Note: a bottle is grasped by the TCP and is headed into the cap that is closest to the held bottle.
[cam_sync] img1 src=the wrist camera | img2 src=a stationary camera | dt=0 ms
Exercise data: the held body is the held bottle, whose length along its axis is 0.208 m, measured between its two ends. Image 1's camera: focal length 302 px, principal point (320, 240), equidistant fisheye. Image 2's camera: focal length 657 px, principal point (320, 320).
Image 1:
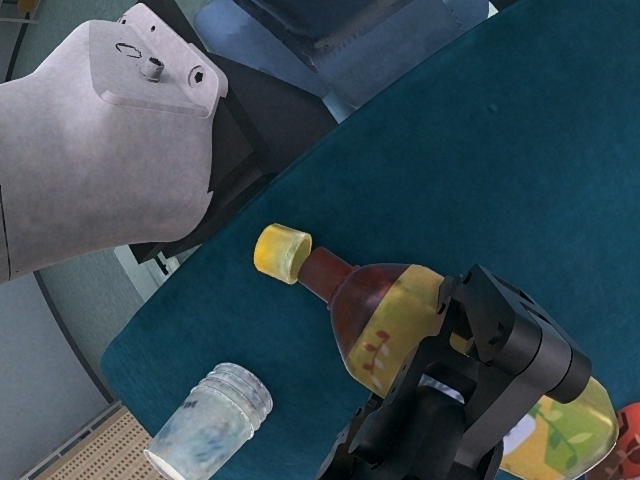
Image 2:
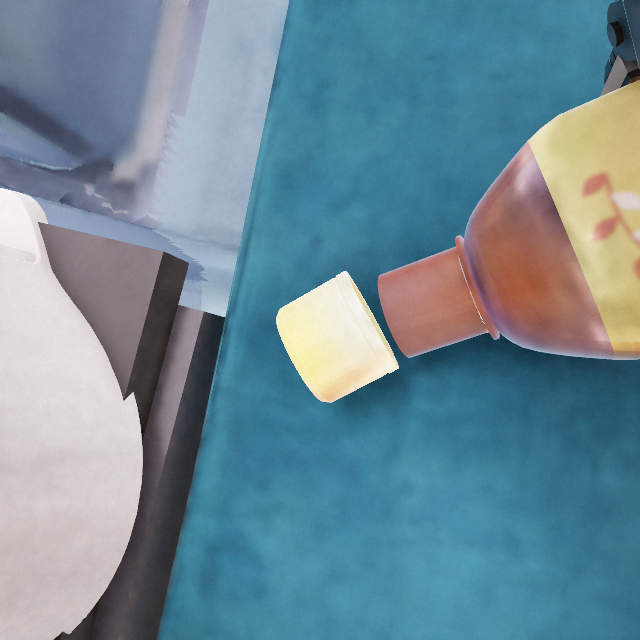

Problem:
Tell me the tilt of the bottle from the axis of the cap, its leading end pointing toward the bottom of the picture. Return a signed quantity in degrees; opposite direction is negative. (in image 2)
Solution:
-8

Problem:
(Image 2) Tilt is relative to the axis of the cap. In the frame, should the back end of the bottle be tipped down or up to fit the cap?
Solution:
up

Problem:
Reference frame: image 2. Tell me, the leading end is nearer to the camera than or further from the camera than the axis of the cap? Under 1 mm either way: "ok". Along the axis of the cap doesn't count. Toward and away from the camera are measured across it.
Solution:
further

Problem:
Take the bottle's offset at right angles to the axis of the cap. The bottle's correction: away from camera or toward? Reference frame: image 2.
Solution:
Toward the camera.

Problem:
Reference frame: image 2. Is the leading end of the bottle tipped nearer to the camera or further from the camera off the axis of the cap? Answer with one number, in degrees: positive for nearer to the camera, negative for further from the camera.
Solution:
-12

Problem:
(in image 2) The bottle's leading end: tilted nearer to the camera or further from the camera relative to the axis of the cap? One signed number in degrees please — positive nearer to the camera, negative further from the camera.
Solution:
-12

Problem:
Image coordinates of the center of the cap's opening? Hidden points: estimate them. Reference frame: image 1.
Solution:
(300, 259)

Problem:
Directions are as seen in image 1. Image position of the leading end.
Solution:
(311, 264)

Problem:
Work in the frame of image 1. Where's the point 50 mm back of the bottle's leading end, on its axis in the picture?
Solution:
(382, 312)

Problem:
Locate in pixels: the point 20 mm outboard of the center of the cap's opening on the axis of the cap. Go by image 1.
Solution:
(332, 271)

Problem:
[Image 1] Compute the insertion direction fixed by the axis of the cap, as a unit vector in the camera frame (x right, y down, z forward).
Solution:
[-0.92, -0.31, 0.25]

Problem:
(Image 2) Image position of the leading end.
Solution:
(395, 316)

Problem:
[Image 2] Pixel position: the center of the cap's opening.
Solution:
(372, 319)

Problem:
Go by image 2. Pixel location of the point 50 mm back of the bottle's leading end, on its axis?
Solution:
(573, 250)

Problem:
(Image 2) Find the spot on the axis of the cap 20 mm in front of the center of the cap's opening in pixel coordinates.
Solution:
(435, 284)

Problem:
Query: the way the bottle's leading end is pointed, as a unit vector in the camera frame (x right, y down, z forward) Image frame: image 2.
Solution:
[-0.88, 0.34, 0.33]

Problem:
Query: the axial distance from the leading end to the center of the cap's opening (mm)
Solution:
6 mm

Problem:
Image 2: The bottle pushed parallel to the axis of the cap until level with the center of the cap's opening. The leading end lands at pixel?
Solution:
(376, 326)

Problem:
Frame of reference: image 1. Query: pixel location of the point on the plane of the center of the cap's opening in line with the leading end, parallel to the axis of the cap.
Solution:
(301, 260)

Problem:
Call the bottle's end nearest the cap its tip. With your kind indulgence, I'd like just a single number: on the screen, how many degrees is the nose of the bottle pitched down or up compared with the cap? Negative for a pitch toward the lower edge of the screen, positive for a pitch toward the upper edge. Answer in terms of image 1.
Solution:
+14°

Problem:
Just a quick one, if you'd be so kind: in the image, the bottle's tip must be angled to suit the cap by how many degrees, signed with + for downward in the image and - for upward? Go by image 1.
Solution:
+14°

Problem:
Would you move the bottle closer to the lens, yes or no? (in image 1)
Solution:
Yes

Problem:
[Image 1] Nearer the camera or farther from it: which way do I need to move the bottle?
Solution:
Nearer the camera.
